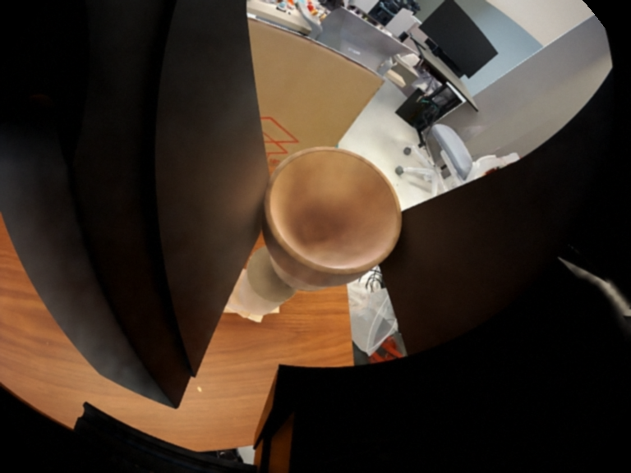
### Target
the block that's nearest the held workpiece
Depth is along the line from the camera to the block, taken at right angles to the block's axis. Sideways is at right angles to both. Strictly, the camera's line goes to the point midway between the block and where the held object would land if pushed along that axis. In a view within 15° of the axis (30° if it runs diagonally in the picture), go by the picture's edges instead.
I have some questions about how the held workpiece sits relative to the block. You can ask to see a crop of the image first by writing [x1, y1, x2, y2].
[190, 90, 470, 370]
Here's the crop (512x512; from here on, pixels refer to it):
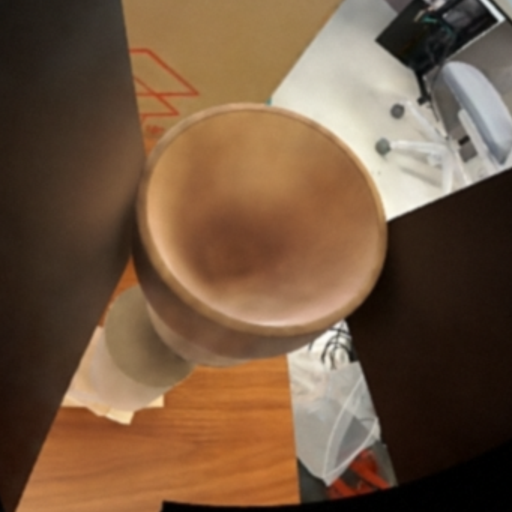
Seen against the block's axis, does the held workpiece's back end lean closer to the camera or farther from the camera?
Closer
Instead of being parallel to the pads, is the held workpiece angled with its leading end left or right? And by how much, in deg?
Right, 0.3°
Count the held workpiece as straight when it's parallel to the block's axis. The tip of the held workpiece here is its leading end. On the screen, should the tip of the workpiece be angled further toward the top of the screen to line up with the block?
Yes
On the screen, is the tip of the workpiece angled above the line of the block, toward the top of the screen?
No
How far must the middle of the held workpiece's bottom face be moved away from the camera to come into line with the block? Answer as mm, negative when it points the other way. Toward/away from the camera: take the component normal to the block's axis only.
-17.1
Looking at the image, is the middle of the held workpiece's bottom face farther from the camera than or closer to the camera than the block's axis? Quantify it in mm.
Farther, 17.1 mm
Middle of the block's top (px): [156, 333]
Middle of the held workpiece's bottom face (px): [217, 297]
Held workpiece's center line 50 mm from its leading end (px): [260, 223]
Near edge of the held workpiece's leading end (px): [155, 333]
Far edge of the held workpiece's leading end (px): [273, 263]
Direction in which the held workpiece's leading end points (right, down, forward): [-0.19, 0.33, 0.92]
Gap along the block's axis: 11.7 mm
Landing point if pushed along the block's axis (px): [199, 306]
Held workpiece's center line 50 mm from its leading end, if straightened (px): [334, 233]
